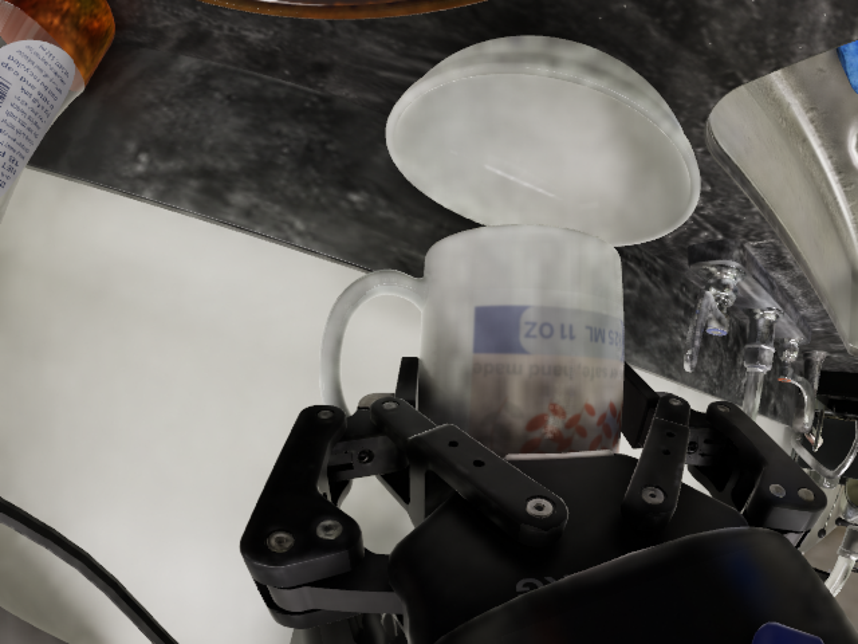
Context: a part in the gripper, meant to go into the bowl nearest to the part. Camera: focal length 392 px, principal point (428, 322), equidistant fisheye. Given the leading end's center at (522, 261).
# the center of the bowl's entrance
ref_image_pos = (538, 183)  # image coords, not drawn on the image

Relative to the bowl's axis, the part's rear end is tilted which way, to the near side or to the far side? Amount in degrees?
Near side, 0.6 degrees

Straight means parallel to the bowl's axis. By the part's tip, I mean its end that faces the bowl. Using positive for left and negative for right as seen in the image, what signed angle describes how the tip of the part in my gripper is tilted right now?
12.4°

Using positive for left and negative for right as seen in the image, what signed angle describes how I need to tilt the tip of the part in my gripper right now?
-12.4°

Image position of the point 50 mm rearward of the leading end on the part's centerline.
(520, 382)

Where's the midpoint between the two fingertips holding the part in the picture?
(512, 370)

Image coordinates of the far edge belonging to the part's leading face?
(517, 285)

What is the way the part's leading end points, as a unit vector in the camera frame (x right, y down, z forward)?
[0.06, -0.99, 0.15]

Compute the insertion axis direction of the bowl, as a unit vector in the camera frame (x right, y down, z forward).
[0.27, -0.96, 0.10]

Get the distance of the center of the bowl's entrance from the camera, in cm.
18.0 cm

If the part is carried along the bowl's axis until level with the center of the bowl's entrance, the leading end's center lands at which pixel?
(539, 184)

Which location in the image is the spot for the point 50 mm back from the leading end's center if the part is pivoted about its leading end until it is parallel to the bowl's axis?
(493, 378)

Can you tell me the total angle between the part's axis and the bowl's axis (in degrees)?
12.4 degrees
